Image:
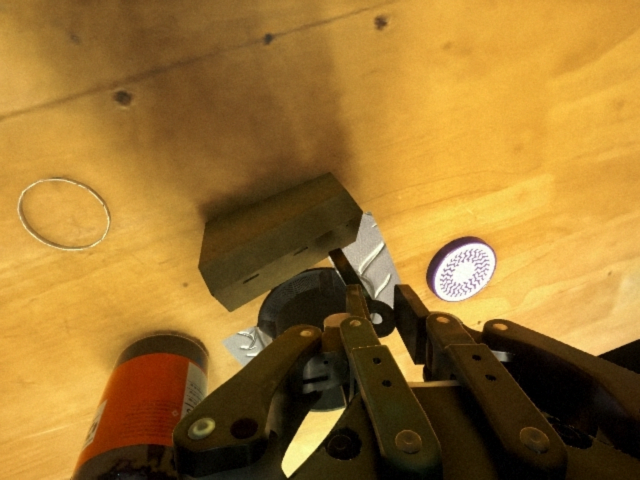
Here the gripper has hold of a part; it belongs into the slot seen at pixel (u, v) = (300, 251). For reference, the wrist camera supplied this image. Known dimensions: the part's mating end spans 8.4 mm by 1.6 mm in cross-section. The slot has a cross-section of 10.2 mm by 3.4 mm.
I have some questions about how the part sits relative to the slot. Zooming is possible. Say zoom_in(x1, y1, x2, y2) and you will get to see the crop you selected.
zoom_in(270, 200, 380, 310)
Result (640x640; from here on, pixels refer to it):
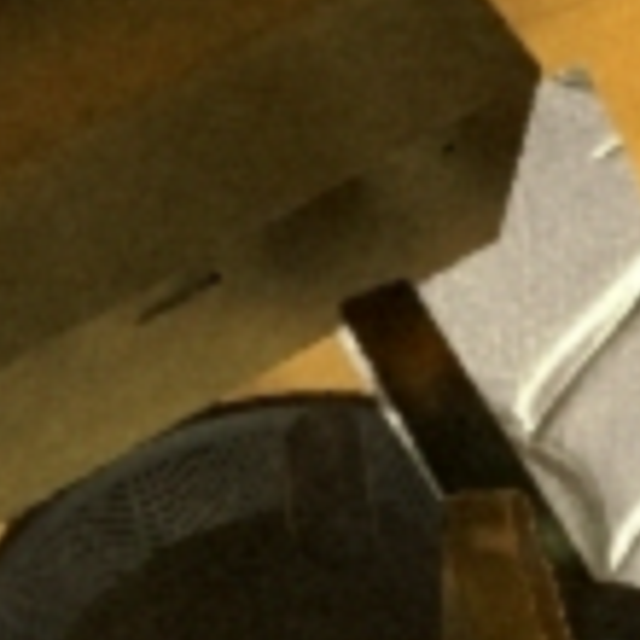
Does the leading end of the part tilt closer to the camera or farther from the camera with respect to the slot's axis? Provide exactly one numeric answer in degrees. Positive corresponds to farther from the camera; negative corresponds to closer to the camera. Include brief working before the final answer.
If it were straight, the part would be seen about 72° from end-on
It's seen about 60° from end-on
Its back end leans 72 - 60 = 12° closer to the camera, so its leading end points farther from the camera
So: 12
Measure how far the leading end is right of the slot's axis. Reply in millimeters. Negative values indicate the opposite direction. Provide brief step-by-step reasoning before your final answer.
Leading end at (371, 289), slot at (180, 296)
Gap along the axis ≈ 9.6 mm
Pushed straight in, it lands at (321, 216)
Its miss has a component of 162.6 px right
Scale that way ≈ 9.8 px/mm
Offset = 162.6 / 9.8 = 16.6 mm
So: 16.6
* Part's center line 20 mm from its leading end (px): (467, 443)
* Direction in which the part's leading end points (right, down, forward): [-0.43, -0.72, 0.54]
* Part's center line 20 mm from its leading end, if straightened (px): (482, 450)
